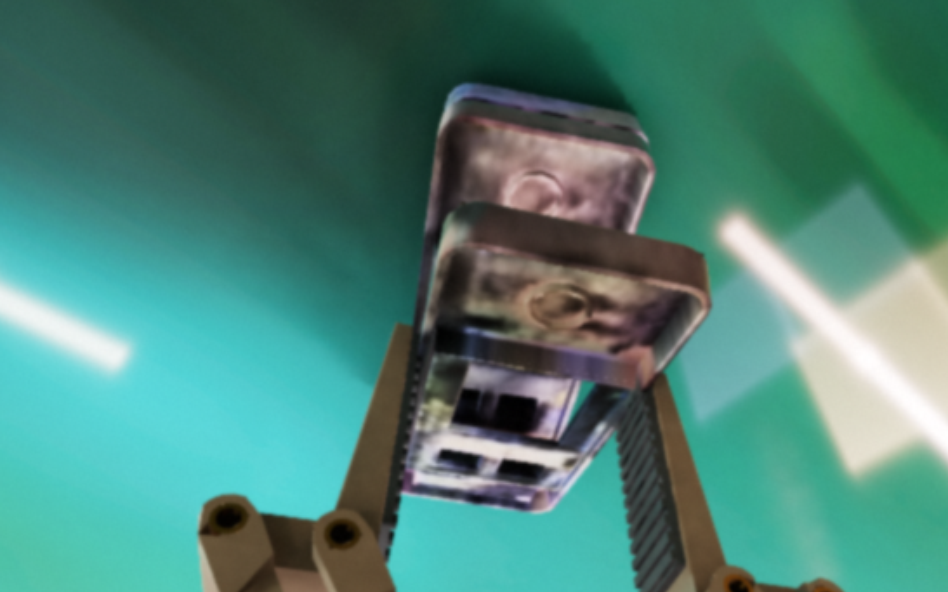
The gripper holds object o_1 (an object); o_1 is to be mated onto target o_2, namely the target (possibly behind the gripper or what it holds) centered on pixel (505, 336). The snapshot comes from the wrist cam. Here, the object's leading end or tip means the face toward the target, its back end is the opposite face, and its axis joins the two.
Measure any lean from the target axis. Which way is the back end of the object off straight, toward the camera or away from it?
Away from the camera, by 16°.
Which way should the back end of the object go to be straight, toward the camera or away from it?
Toward the camera, by 16°.
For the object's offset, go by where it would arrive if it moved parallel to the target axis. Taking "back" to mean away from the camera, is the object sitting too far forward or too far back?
too far forward
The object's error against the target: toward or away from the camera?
Toward
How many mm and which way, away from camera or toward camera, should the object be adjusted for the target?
3.8 mm away from the camera.
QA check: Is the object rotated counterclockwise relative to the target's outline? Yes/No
No
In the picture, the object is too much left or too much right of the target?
Too much right
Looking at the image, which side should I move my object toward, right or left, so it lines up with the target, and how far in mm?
Left, 2.9 mm
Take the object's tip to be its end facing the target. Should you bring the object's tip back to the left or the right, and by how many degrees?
The left, 4°
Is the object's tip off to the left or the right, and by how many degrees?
The right, 4°
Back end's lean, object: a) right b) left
b
